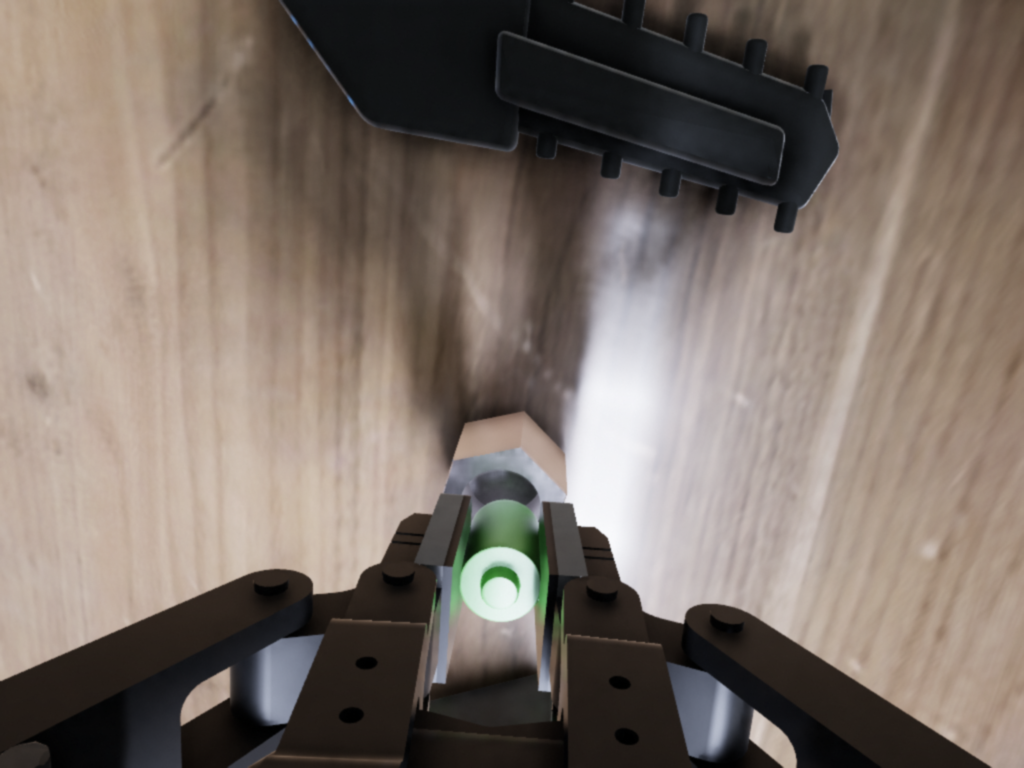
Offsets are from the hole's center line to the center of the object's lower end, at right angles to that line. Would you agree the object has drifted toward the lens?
No
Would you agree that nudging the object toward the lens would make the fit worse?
No
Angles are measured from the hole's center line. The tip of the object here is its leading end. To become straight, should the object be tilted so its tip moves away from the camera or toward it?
It should be tilted so its tip moves toward the camera.
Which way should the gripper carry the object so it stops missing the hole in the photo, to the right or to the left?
It should carry it to the left.
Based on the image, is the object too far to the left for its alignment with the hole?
No
